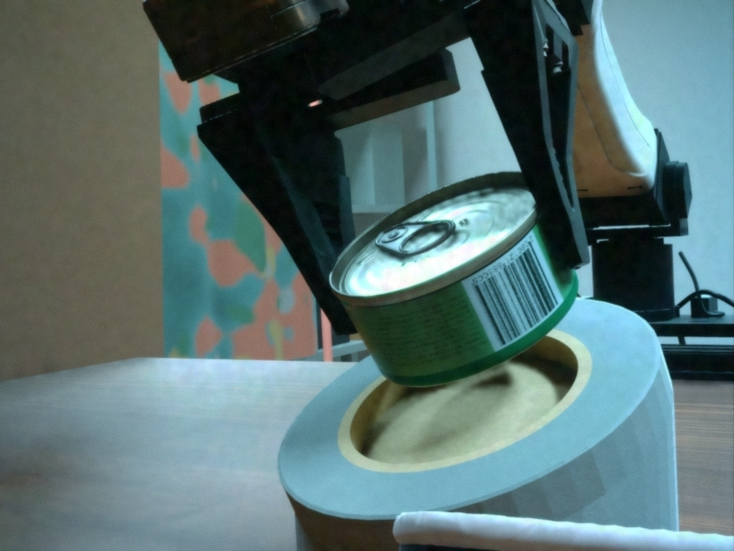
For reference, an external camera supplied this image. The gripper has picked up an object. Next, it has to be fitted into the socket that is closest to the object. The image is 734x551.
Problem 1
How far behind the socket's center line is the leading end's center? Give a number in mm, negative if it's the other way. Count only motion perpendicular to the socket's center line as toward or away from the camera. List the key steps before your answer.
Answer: Leading end at (476, 322), socket at (460, 392)
Gap along the axis ≈ 14.7 mm
Pushed straight in, it lands at (490, 360)
Its miss has a component of 20.2 px away from the viewer
Scale that way ≈ 1.31 px/mm
Offset = 20.2 / 1.31 = 15.4 mm
Answer: 15.4
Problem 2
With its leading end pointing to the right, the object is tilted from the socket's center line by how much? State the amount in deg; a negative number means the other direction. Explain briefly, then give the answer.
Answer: Leading end at (476, 322)
30 mm back along its center line: (439, 246)
If it were straight, that would be at (447, 241)
The difference has a component of 9.0 px to the left
At about 3.09 px/mm, that's 9.0 / 3.09 = 2.9 mm
Its rear end leans asin(2.9 / 30) = 6° that way, so its leading end points to the right
Answer: 6
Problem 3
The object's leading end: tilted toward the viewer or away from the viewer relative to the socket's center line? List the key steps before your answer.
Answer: If it were straight, the object would be seen about 67° from end-on
It's seen about 65° from end-on
Its rear end leans 67 - 65 = 2° toward the viewer, so its leading end points away from the viewer
Answer: Away
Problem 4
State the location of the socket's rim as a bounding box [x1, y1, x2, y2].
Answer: [350, 332, 577, 463]
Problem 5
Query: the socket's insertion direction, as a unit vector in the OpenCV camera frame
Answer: [0.35, 0.88, 0.31]
